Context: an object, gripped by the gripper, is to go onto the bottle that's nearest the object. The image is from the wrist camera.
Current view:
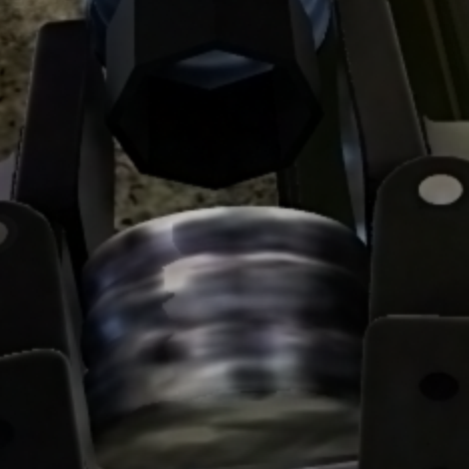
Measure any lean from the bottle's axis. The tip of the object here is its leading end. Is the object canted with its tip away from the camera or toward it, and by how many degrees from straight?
Tip toward the camera, 15°

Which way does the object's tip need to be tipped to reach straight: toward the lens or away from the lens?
Away from the lens, by 15°.

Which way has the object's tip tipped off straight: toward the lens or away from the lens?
Toward the lens, by 15°.

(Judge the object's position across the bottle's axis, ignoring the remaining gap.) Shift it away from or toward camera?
Toward

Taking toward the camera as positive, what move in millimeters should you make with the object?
2.5 mm
